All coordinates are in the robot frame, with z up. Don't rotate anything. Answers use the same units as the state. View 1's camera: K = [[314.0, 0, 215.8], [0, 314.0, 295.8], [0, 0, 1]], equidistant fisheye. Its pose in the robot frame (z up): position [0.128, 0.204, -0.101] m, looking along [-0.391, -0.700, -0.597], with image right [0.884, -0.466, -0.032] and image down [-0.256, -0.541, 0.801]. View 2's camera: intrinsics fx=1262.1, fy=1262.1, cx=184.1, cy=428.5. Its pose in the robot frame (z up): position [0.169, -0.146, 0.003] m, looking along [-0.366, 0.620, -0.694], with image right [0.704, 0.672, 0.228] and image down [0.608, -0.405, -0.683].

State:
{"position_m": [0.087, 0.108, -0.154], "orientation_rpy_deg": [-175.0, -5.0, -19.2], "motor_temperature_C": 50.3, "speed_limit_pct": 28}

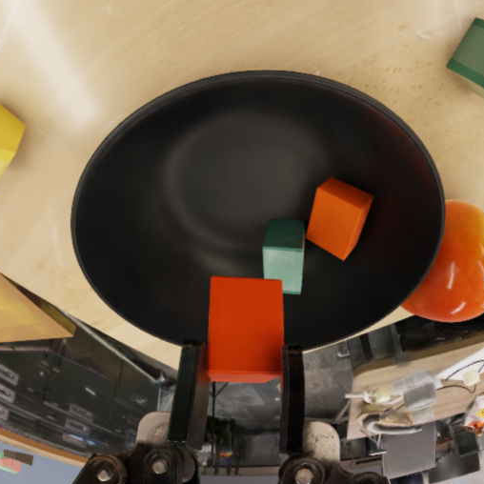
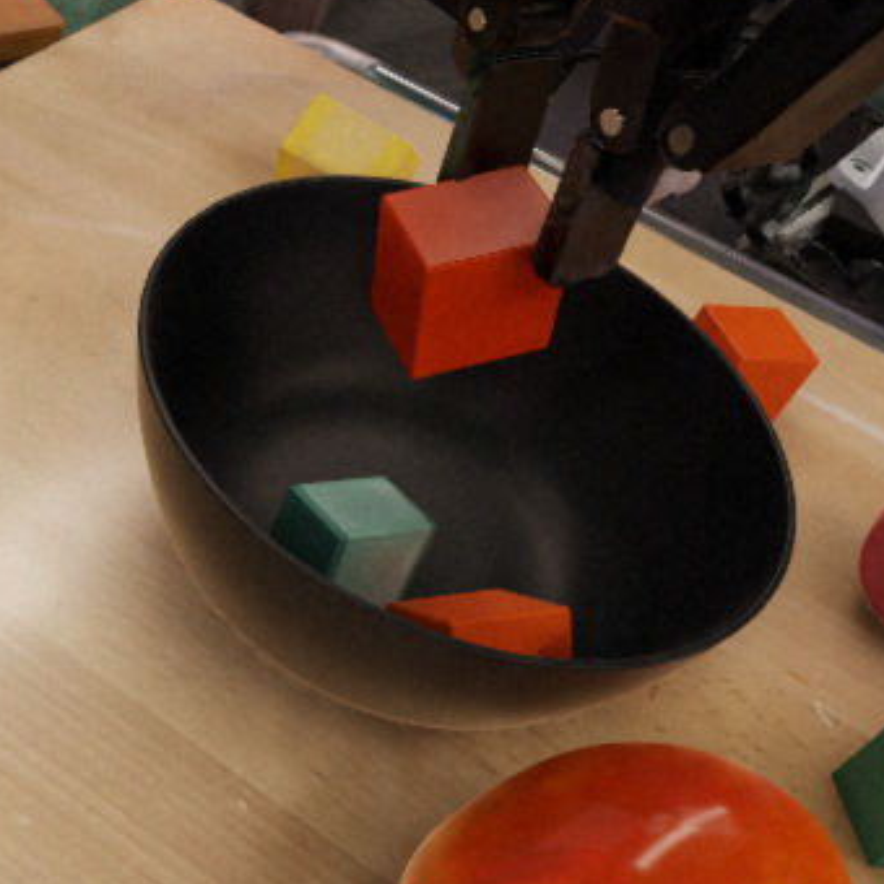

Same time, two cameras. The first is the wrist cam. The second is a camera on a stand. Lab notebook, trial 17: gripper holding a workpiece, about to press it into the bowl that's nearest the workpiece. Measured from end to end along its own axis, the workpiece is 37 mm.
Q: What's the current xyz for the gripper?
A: [0.087, 0.108, -0.154]

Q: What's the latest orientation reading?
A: [-175.0, -5.0, -19.2]
